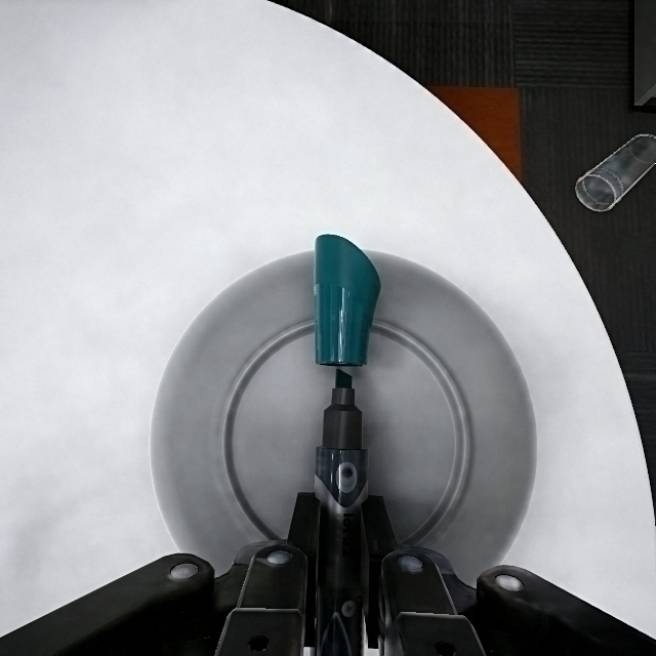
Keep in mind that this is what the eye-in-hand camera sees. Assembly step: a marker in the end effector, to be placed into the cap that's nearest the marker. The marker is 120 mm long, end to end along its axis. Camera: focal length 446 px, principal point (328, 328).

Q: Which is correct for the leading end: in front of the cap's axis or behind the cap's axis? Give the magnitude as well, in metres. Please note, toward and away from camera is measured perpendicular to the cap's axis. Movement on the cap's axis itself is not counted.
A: Hard to tell from this view: somewhere between 0.0000 m and 0.0210 m behind. A closer look or another angle would help.
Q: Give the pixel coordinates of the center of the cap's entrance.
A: (341, 364)
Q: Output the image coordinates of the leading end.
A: (341, 369)
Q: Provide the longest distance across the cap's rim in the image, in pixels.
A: 44
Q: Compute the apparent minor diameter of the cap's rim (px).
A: 3
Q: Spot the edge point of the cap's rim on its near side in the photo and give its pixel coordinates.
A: (341, 363)
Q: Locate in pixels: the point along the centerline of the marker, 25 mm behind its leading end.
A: (339, 450)
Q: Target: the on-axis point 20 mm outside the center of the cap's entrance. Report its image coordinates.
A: (339, 430)
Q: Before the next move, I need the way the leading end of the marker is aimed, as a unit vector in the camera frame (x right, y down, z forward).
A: [0.03, -0.98, 0.19]
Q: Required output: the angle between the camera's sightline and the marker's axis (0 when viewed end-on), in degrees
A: 84
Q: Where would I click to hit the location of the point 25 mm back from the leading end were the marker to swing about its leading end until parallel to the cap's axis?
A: (339, 449)
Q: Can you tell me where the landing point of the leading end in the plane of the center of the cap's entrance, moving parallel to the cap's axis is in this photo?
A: (341, 365)
